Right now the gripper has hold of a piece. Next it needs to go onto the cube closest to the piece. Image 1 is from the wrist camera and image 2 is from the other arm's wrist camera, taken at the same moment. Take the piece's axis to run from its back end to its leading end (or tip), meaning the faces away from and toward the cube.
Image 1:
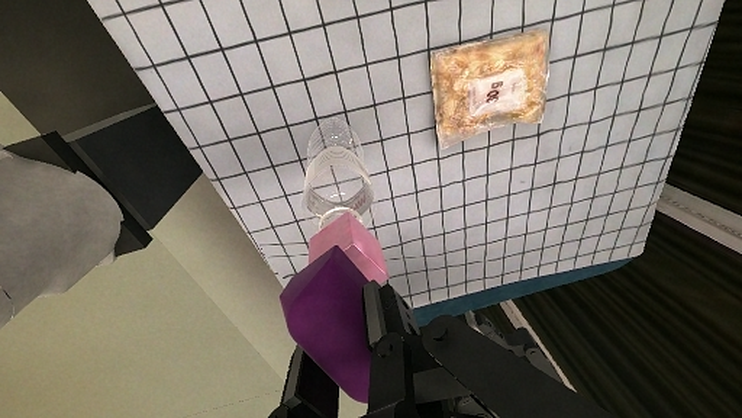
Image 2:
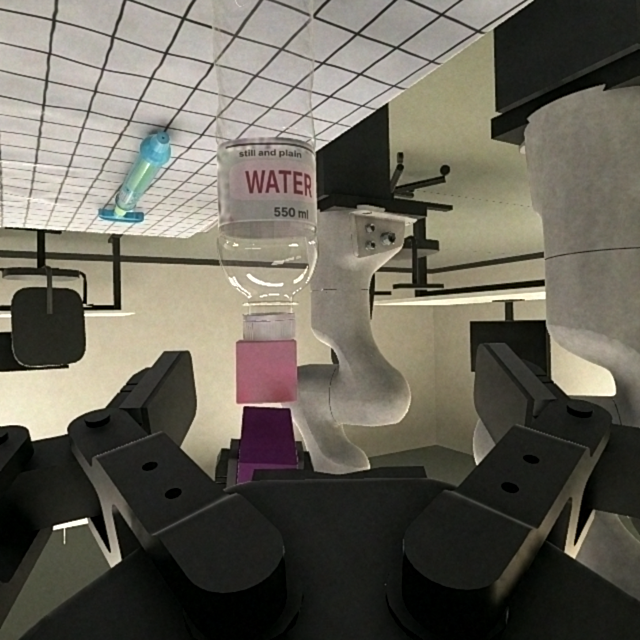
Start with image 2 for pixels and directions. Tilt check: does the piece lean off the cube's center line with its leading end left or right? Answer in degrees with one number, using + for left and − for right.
-6
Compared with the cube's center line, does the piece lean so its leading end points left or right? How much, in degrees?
right, 6°
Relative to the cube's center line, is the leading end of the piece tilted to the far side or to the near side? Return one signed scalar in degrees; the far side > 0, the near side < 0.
-18
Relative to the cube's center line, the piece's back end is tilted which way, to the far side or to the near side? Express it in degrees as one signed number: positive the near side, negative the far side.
-18
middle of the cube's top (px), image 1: (349, 277)
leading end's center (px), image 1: (352, 305)
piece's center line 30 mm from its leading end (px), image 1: (348, 347)
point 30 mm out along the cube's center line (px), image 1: (354, 323)
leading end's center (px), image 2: (267, 431)
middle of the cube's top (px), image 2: (266, 398)
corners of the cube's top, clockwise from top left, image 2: (238, 395), (293, 393), (297, 402), (235, 405)
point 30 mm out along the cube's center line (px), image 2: (267, 450)
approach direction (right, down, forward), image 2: [-0.02, -1.00, 0.01]
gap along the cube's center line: 19 mm
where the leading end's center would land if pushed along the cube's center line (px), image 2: (267, 399)
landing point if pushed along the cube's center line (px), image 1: (349, 278)
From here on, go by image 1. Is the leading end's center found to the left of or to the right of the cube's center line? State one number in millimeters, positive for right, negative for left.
0
